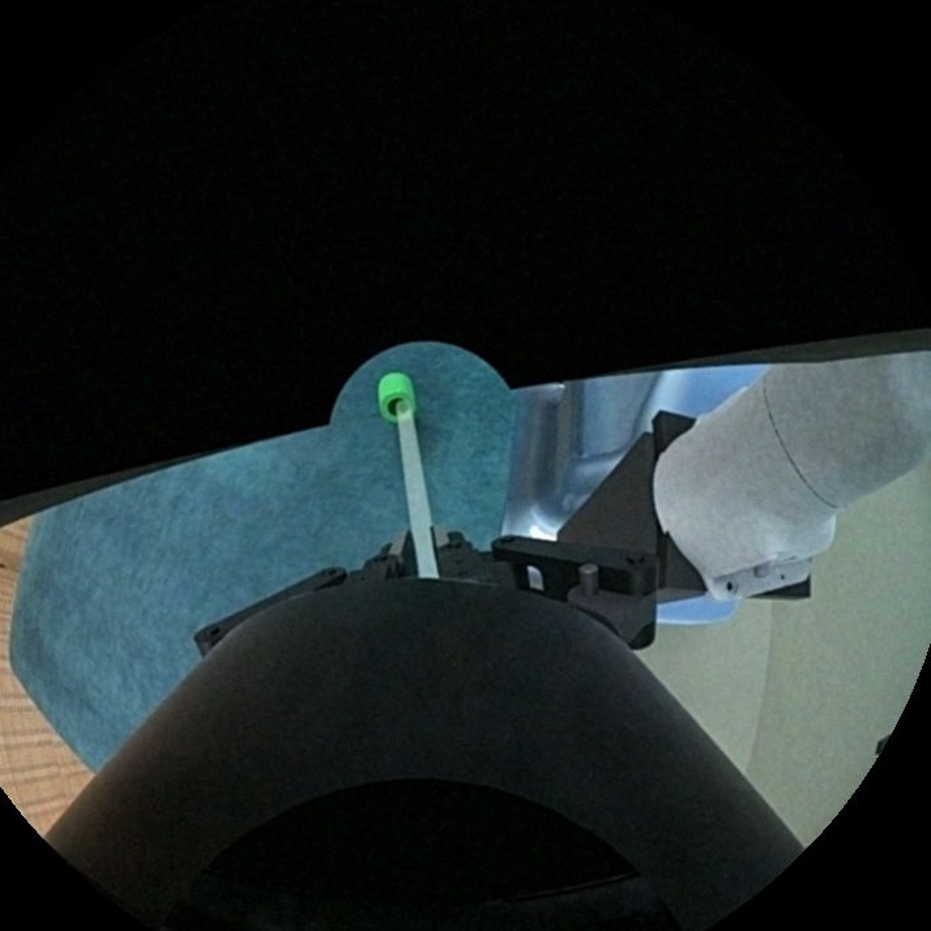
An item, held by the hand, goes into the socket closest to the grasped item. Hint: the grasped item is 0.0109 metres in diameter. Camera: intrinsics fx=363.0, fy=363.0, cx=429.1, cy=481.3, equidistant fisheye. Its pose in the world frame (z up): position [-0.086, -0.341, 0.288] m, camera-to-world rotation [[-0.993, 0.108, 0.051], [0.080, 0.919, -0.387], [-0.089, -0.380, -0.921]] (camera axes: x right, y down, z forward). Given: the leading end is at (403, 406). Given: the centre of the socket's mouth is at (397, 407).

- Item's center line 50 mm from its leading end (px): (410, 449)
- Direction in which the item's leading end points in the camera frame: [-0.14, -0.71, 0.69]
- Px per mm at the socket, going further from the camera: 1.1
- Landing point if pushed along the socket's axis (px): (402, 397)
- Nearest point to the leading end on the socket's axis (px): (399, 415)
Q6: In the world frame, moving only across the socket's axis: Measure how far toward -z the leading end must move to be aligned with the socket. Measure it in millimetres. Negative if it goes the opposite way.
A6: 7
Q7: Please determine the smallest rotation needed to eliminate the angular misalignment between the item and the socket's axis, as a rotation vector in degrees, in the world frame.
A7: [0, 0, 0]
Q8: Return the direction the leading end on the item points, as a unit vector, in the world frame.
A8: [0.09, -0.93, -0.36]
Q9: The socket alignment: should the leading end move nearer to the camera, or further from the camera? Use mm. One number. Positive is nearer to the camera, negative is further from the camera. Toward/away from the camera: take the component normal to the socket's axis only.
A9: -8
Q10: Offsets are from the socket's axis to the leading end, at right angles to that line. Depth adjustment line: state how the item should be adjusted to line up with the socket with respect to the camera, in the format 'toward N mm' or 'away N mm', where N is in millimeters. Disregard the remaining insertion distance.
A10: away 8 mm
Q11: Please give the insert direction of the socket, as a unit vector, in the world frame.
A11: [0.10, -0.93, -0.36]
